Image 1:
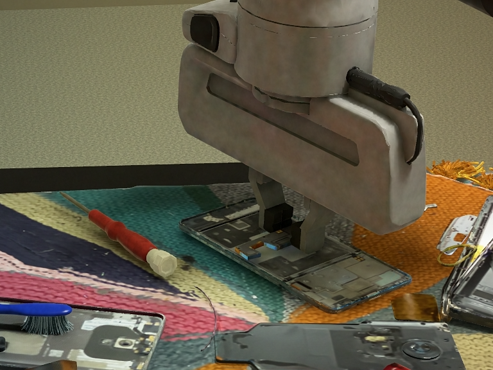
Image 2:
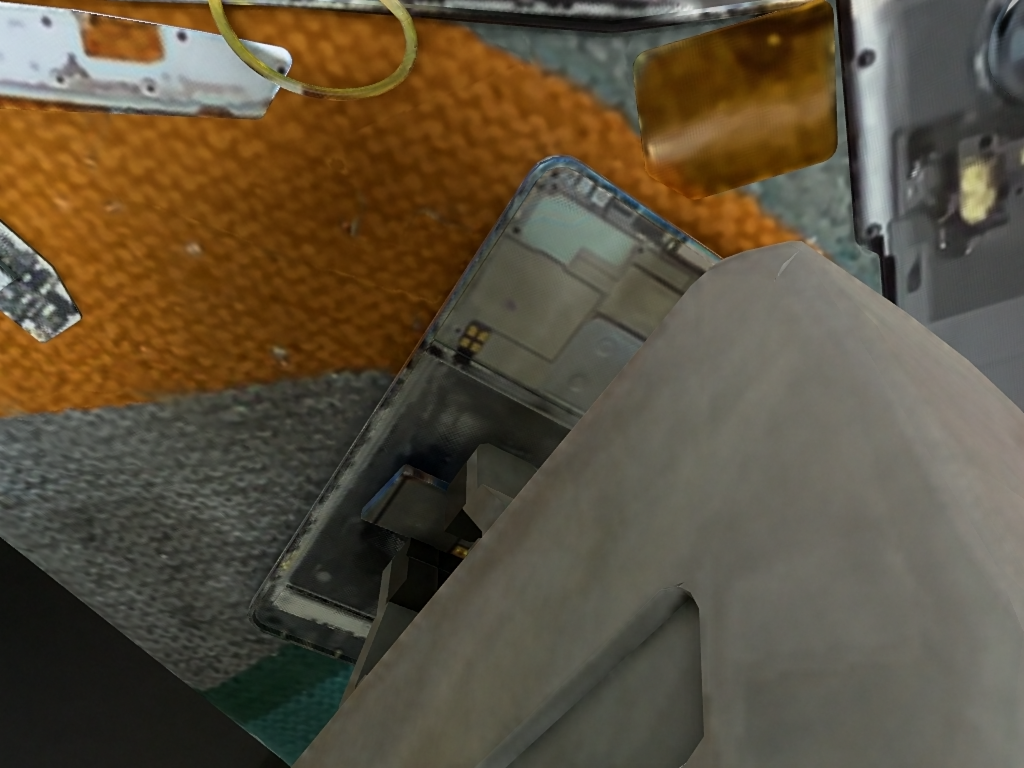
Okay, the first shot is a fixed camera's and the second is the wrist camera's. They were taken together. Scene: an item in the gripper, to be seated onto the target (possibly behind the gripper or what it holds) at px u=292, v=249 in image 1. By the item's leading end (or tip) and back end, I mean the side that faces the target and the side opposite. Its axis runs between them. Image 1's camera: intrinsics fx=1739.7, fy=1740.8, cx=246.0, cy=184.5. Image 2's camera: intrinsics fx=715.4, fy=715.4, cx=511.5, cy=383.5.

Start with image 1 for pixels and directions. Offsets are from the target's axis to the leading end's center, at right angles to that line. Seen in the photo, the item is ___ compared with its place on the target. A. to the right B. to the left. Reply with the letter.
B

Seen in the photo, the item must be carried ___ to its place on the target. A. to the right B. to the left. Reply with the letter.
A

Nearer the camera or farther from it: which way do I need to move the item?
Nearer the camera.
